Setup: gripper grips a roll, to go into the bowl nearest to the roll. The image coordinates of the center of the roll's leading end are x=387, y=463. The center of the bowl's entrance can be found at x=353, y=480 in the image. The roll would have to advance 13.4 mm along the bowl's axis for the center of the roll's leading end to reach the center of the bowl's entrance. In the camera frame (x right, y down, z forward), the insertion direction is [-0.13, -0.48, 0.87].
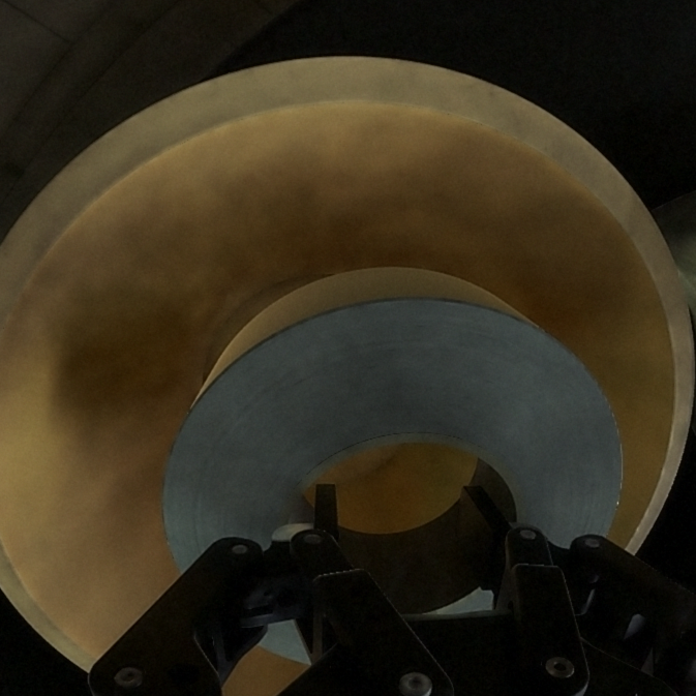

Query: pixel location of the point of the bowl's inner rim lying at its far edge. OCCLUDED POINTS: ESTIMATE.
x=415, y=641

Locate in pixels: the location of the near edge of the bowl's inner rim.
x=240, y=185

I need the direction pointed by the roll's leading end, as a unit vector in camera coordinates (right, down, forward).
[-0.03, -0.52, 0.86]

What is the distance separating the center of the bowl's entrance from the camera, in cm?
20.8 cm

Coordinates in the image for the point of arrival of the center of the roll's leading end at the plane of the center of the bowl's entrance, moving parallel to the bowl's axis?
x=381, y=447

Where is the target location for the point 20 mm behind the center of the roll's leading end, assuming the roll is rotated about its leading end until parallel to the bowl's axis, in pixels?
x=399, y=490

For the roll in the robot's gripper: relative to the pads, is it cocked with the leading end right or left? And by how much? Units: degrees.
0°

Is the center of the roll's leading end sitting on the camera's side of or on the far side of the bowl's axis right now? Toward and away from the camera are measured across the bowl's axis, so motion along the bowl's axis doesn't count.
Camera's side

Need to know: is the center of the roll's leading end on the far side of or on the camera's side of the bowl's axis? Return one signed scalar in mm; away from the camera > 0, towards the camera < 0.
-11.3

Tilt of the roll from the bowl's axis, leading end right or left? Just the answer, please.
Right

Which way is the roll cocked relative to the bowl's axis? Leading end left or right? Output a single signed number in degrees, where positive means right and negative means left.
6
